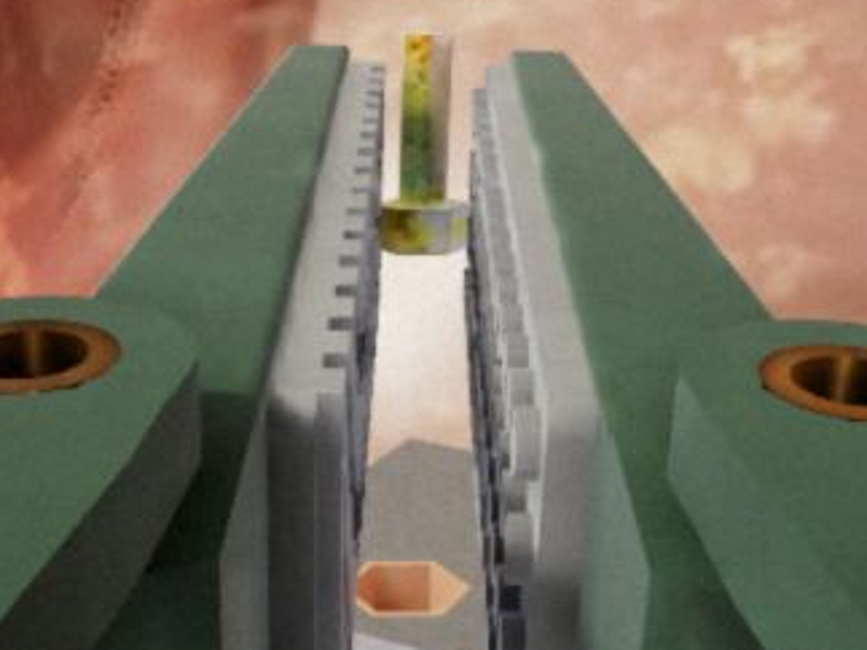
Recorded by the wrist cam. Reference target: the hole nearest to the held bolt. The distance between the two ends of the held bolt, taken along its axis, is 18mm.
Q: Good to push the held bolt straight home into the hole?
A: No. Swing the held bolt's tail end 5 degrees towards the camera, pivoting on its leading end. Shift the held bolt 2 mm left and 3 mm towards the camera. Then slide it straight in.

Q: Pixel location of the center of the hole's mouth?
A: (403,587)

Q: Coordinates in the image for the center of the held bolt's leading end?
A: (421,248)

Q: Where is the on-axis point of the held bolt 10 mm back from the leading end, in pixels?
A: (419,128)

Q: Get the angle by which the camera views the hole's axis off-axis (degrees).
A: 61

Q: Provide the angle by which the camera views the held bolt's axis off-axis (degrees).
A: 80

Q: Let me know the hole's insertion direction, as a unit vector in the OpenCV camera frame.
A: [0.01, 0.94, 0.35]

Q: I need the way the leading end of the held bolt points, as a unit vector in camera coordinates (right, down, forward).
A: [0.02, 0.96, 0.27]

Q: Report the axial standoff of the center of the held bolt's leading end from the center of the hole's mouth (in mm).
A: 31

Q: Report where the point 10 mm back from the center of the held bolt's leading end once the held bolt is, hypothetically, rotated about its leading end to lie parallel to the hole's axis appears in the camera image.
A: (420,130)

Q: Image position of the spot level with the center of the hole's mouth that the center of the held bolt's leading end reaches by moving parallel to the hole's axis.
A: (424,571)

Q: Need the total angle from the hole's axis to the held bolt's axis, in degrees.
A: 5
